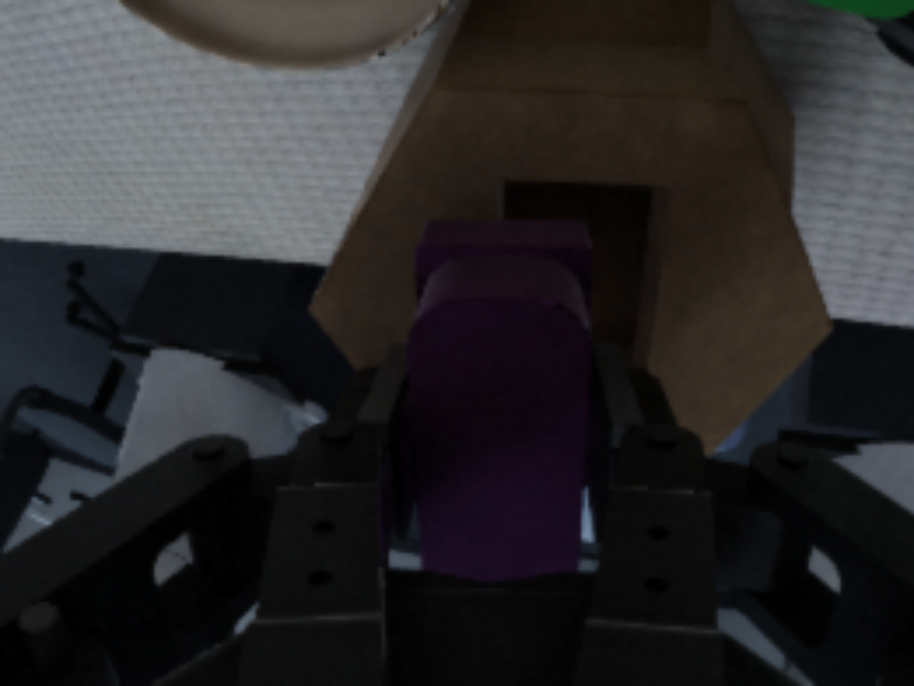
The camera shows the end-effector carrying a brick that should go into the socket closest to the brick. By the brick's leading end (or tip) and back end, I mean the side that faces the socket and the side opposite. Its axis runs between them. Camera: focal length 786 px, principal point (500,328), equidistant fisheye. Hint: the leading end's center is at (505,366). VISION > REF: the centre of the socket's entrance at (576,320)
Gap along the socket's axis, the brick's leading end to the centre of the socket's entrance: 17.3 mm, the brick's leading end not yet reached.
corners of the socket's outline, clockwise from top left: (497,179), (672,187), (637,434), (496,429)
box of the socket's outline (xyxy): [496, 179, 672, 434]
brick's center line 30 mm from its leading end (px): (501,441)
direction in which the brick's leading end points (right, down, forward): [0.03, -0.39, 0.92]
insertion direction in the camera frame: [0.05, -0.57, 0.82]
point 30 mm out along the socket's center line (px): (580,407)
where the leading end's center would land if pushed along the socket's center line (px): (509,319)
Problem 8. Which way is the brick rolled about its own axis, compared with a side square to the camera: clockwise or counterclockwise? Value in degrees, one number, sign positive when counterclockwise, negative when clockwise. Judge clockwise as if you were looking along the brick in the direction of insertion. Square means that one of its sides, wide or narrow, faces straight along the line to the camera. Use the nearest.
+2.7
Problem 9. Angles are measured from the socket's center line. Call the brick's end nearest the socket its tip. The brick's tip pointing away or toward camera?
away
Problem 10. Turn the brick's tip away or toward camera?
toward
